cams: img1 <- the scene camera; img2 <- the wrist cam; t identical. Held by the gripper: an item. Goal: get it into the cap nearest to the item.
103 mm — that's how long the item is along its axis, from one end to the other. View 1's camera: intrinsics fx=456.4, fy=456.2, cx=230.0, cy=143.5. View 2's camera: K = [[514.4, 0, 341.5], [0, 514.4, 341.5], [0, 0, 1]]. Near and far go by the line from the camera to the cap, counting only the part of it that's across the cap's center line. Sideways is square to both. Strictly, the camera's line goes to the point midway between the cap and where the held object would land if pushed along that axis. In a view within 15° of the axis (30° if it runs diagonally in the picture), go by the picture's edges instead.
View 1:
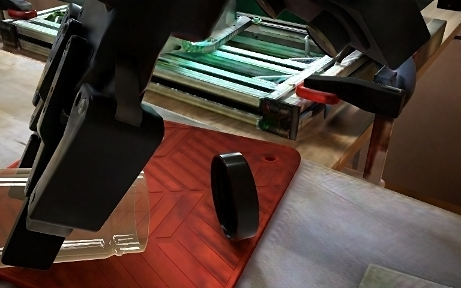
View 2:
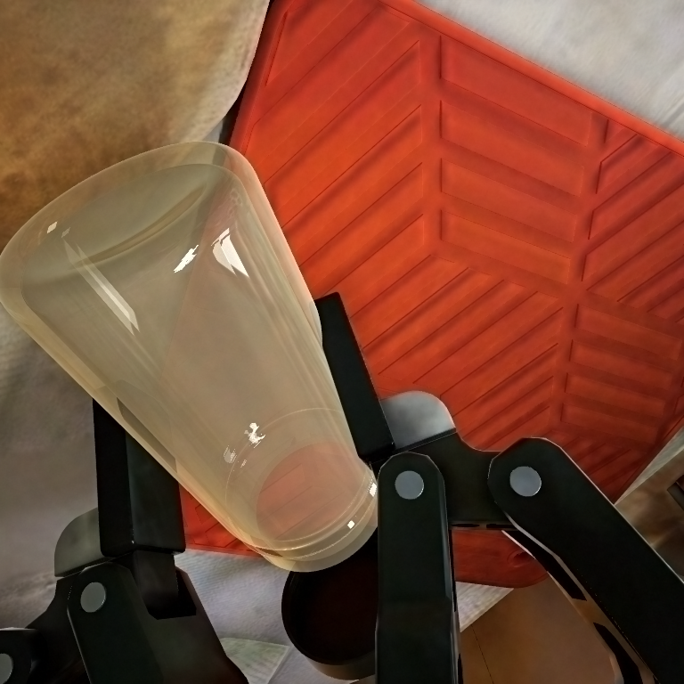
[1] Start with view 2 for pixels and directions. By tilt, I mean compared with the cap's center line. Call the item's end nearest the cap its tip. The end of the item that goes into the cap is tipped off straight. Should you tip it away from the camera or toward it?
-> toward
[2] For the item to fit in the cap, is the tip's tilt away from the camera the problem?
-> Yes
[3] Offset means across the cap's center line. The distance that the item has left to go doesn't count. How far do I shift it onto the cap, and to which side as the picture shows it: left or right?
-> 6.2 mm to the left
